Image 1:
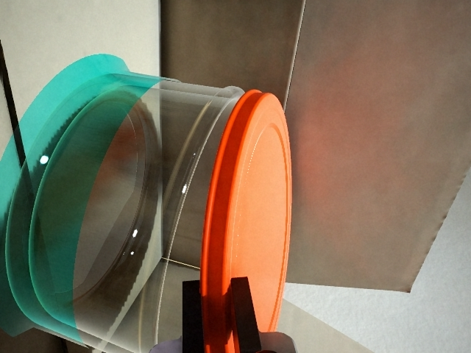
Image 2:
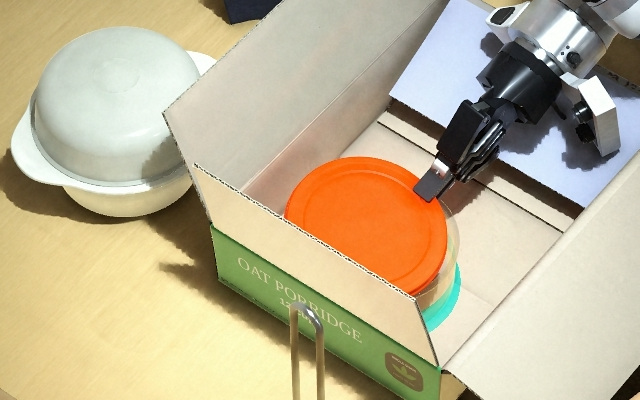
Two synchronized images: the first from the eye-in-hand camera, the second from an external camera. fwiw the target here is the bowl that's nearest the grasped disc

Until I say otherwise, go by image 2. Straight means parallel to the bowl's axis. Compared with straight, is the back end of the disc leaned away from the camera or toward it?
Toward the camera

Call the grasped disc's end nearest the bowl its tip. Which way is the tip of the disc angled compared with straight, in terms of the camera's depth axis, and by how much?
Away from the camera, 7.3°

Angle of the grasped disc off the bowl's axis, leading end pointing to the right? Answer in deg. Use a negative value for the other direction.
-10.2

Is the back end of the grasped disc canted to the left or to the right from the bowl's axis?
right

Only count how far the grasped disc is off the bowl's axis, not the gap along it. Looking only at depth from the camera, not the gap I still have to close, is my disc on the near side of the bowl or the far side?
It's on the near side.

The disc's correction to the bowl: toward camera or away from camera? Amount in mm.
Away from camera, 6 mm.

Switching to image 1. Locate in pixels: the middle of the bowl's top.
x=213, y=229

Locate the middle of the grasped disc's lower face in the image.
x=252, y=234

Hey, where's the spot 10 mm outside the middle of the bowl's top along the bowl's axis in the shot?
x=231, y=234

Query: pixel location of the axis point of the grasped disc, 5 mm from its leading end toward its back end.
x=260, y=235

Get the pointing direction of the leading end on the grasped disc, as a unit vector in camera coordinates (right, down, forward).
[-0.96, -0.05, 0.29]

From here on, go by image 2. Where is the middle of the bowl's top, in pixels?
x=382, y=237

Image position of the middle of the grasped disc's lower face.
x=365, y=231

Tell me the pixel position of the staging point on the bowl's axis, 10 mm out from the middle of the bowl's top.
x=382, y=231

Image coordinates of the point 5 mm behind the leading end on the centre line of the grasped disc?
x=366, y=228

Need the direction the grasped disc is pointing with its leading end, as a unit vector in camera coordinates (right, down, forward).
[-0.16, 0.49, 0.86]

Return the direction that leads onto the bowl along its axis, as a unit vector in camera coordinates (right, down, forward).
[0.02, 0.61, 0.80]

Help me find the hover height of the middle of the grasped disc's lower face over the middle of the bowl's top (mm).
19 mm

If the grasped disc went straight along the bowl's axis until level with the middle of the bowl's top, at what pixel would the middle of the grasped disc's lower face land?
x=365, y=242

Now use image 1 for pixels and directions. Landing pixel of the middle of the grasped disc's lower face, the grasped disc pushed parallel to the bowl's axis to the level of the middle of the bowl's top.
x=220, y=226
